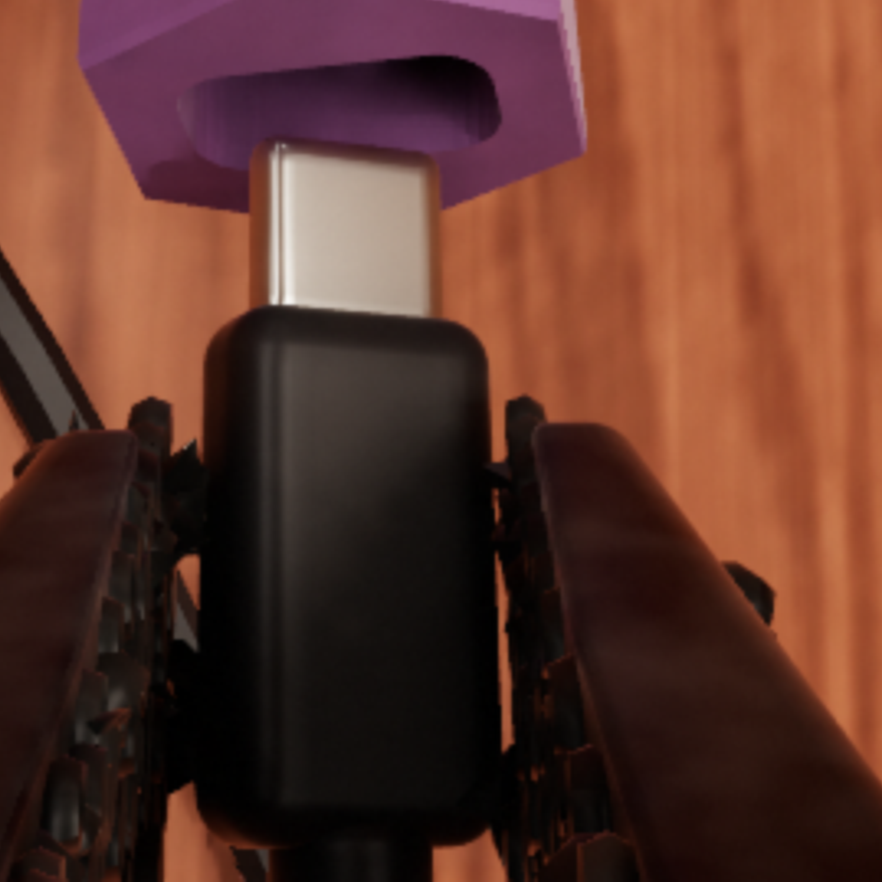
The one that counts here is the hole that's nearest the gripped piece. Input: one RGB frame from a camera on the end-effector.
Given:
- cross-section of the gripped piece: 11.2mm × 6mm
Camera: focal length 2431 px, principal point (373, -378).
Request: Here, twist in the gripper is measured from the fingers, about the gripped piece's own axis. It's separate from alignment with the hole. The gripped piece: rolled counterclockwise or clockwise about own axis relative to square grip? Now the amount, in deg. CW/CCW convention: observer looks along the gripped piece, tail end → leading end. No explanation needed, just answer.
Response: 25 degrees clockwise
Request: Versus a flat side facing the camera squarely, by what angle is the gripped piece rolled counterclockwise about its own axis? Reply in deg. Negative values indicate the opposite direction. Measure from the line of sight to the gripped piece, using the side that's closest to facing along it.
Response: -24
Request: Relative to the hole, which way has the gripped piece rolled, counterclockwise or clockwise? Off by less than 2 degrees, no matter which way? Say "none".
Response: Clockwise
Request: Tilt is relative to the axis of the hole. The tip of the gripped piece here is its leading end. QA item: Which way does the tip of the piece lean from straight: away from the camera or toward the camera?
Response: The tip leans 13° toward the camera.
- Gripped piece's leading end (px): (345, 144)
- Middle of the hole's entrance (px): (340, 114)
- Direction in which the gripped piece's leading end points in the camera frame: [-0.01, -0.88, 0.47]
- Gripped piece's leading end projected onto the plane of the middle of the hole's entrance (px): (345, 114)
